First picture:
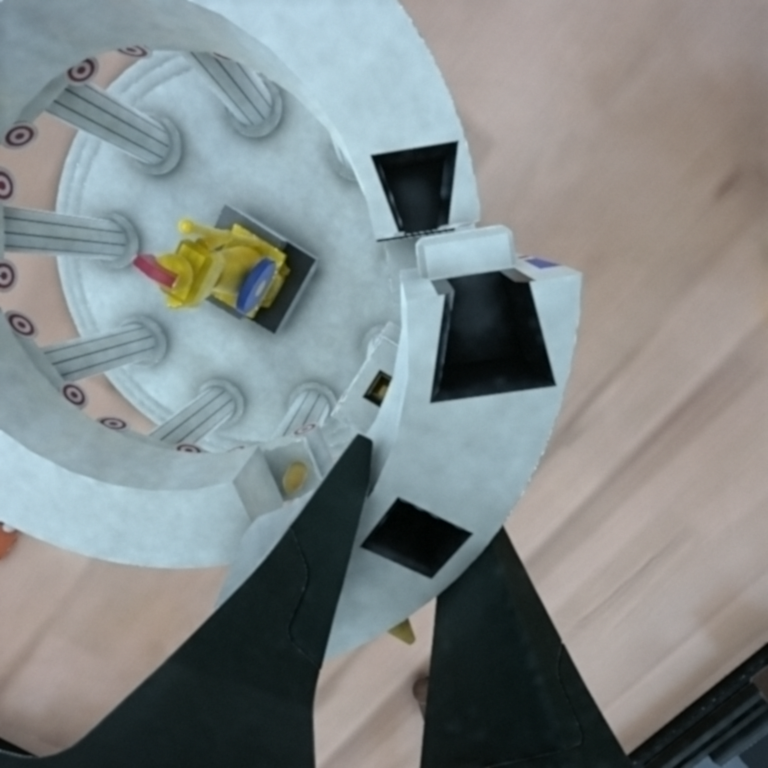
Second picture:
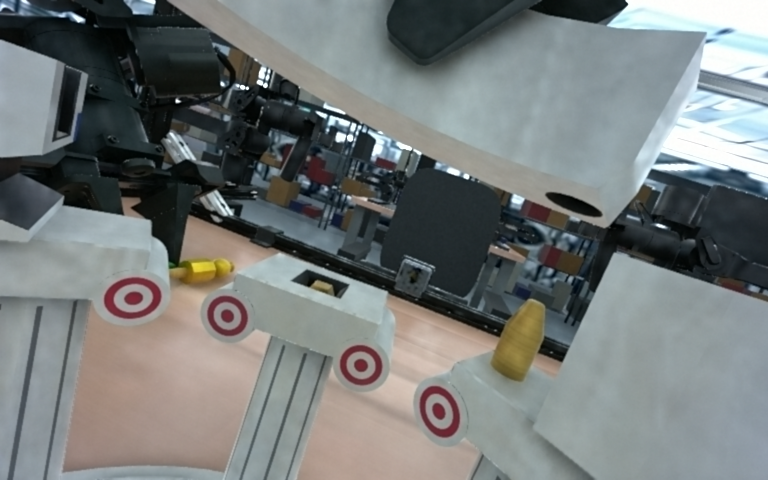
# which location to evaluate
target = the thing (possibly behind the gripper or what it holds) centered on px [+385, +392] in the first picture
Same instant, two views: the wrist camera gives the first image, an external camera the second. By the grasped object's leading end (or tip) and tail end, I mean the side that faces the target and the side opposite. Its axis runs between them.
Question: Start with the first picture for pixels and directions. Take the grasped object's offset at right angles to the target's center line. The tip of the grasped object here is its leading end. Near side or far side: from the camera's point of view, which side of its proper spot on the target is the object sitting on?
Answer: Far side

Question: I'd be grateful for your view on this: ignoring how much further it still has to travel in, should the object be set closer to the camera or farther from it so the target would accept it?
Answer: closer

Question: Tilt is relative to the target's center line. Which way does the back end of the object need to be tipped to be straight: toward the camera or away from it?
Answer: The back end needs to be tipped toward the camera.
